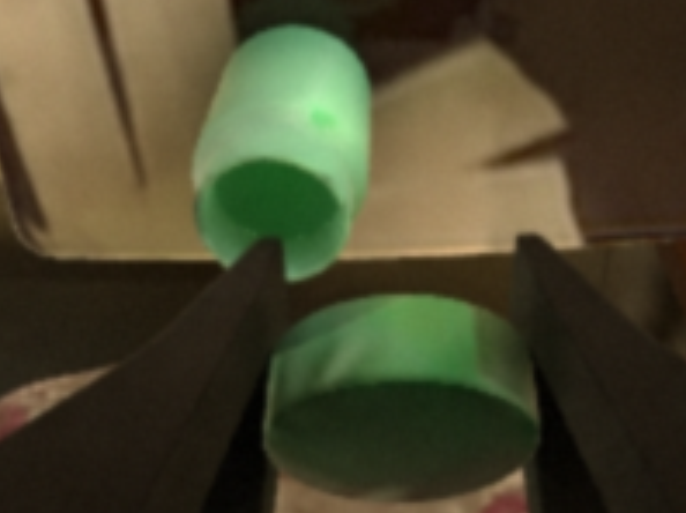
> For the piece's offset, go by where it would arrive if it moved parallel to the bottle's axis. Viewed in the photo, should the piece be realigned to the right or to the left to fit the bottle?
Left

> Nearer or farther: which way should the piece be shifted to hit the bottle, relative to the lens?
Farther

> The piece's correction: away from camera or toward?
Away from the camera.

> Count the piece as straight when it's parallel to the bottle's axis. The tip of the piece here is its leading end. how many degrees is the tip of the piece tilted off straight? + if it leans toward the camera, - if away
+14°

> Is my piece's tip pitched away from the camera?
No.
